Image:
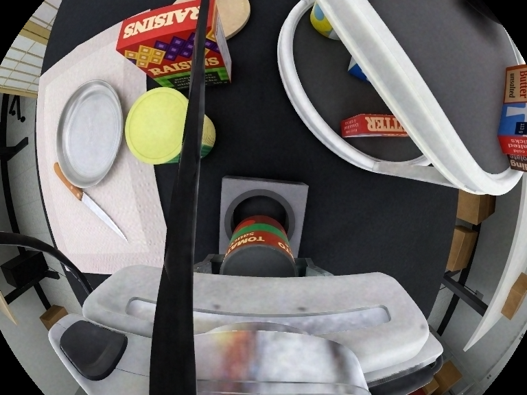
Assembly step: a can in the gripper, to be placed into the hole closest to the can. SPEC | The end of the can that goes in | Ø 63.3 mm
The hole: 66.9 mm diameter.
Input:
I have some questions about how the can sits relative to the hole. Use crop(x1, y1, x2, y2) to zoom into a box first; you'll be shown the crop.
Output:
crop(210, 150, 350, 290)
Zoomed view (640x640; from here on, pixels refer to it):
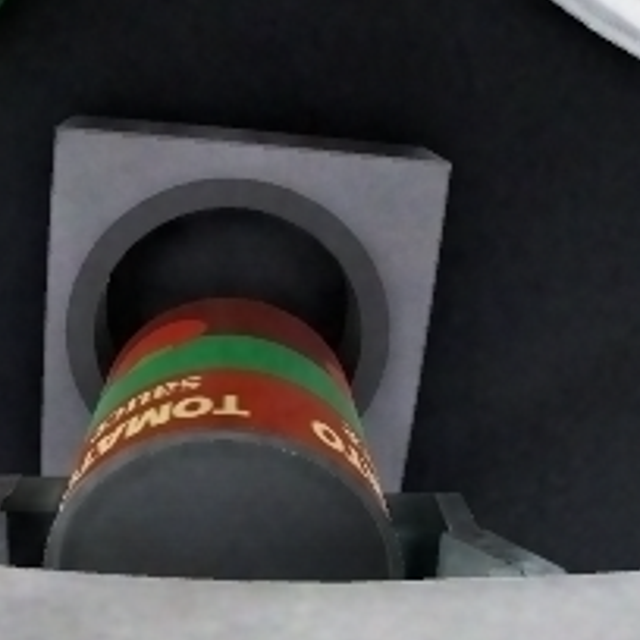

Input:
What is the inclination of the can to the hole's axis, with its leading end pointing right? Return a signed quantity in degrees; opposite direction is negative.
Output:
1

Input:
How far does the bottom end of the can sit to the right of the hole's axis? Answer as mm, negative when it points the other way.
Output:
-1.2

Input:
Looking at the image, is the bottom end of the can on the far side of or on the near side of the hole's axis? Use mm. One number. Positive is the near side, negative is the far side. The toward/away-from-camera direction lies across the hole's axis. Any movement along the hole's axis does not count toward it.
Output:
-20.4

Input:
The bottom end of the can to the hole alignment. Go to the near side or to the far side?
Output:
near side
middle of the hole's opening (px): [228, 339]
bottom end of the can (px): [226, 416]
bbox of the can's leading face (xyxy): [103, 297, 351, 524]
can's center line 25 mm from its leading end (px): [225, 459]
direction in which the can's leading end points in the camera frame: [-0.01, -0.19, 0.98]
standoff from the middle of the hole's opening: 0.9 mm
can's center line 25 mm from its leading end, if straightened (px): [228, 460]
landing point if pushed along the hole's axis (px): [226, 415]
